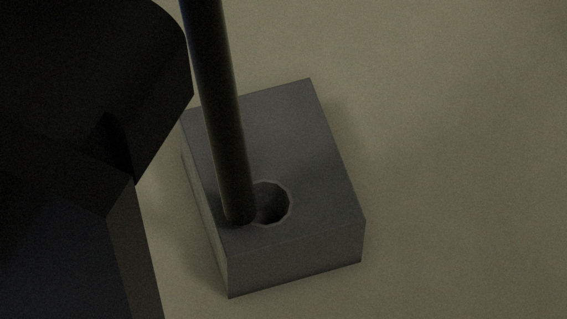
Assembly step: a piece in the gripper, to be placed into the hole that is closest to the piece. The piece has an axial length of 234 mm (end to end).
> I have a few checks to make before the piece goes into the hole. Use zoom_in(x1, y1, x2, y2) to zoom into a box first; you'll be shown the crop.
zoom_in(140, 120, 330, 310)
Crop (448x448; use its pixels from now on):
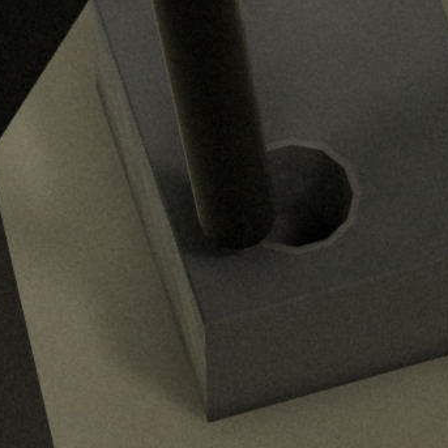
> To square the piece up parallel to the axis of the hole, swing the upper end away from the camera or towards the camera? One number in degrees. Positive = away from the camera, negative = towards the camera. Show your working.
If it were straight, the piece would be seen about 29° from end-on
It's seen about 25° from end-on
Its upper end leans 29 - 25 = 4° towards the camera, so its lower end points away from the camera
Answer: 4
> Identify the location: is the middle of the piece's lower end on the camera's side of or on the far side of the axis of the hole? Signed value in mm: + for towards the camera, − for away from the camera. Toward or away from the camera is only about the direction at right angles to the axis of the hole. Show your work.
Lower end at [237, 214], hole at [294, 195]
Gap along the axis ≈ 5.9 mm
Pushed straight in, it lands at [238, 239]
Its miss has a component of 43.6 px towards the camera
Scale that way ≈ 7.76 px/mm
Offset = 43.6 / 7.76 = 5.6 mm
Answer: 5.6
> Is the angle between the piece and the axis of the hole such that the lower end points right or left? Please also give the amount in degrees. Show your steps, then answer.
Lower end at [237, 214]
30 mm back along its center line: [214, 94]
If it were straight, that would be at [234, 74]
The difference has a component of 20.4 px left
At about 9.61 px/mm, that's 20.4 / 9.61 = 2.1 mm
Its upper end leans asin(2.1 / 30) = 4° that way, so its lower end points right
Answer: right, 4°
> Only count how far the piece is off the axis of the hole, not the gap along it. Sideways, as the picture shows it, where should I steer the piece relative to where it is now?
Further right
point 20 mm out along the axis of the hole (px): [295, 105]
